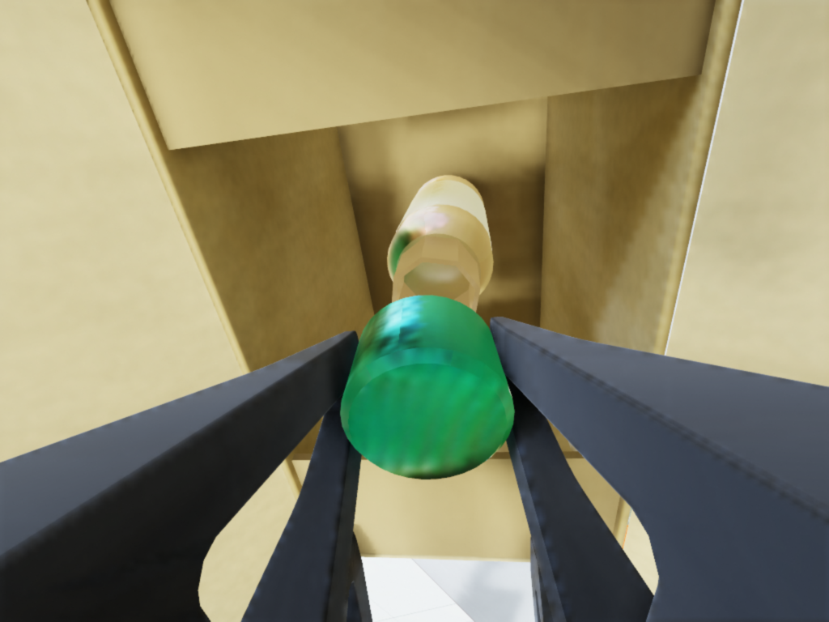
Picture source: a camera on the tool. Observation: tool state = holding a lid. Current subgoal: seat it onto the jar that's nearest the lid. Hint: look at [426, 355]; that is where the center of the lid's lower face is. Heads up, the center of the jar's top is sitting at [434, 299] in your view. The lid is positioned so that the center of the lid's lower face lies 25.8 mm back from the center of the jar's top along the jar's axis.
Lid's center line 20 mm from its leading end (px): [429, 415]

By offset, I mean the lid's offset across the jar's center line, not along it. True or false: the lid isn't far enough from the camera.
False
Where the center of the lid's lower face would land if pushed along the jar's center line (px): [432, 304]
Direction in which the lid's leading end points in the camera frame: [0.01, -0.45, 0.89]

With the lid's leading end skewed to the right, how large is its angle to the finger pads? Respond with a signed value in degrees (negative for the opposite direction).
0

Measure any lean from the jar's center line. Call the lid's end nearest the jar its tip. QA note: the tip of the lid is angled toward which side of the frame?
Left

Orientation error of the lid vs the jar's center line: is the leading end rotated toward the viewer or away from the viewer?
Away
